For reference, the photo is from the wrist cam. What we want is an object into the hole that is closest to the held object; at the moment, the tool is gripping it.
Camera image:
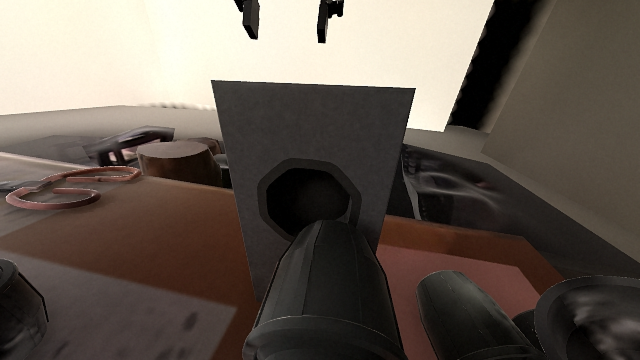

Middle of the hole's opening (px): [307, 207]
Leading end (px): [331, 245]
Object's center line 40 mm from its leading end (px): [325, 346]
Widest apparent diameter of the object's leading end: 70 px
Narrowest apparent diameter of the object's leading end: 51 px
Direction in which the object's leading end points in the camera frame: [0.11, -0.46, 0.88]
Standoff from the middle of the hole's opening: 6 mm
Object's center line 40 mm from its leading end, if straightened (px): [324, 345]
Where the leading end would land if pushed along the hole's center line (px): [332, 237]
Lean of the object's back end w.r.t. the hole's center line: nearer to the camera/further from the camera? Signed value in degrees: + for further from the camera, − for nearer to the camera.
1
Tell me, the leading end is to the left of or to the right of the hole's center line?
Right
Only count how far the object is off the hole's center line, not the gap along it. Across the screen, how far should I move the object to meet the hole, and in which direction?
14 mm to the left
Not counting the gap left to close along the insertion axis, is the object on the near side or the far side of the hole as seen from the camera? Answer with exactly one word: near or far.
far
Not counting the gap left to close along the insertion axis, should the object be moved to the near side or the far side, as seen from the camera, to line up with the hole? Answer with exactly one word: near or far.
near
